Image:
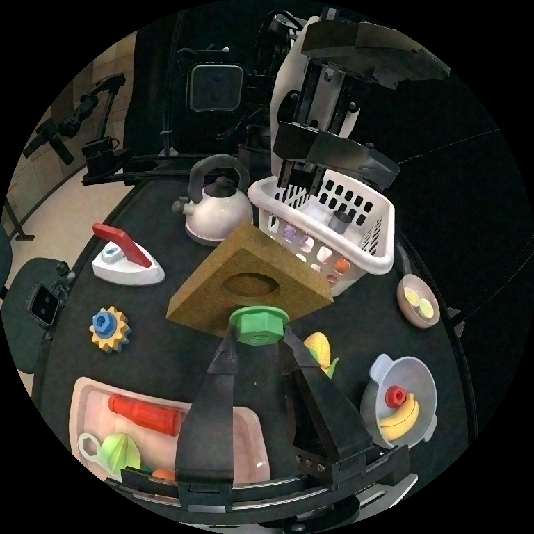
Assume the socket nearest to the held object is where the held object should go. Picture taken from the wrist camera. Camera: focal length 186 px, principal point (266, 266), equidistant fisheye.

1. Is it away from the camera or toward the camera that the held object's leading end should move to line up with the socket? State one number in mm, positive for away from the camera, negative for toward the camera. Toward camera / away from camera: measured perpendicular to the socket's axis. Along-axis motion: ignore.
-0.6
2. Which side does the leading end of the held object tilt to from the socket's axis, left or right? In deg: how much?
Left, 1 degree
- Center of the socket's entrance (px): (250, 291)
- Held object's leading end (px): (259, 319)
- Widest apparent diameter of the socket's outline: 61 px
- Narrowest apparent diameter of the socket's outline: 33 px
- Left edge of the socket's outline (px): (220, 290)
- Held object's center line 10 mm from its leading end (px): (259, 335)
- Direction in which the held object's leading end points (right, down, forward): [-0.05, -0.75, 0.66]
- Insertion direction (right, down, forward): [-0.03, -0.76, 0.65]
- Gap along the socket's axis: 19.1 mm
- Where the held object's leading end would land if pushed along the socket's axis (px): (258, 292)
